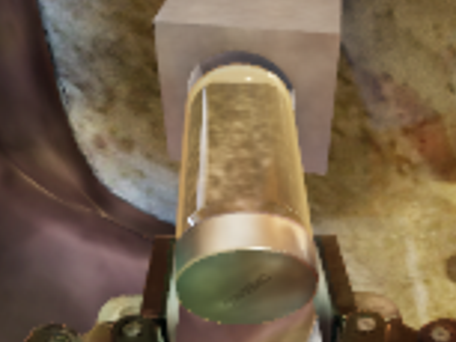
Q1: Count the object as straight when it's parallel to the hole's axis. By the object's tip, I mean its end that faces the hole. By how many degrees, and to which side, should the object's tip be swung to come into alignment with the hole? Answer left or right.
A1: 10 degrees, right
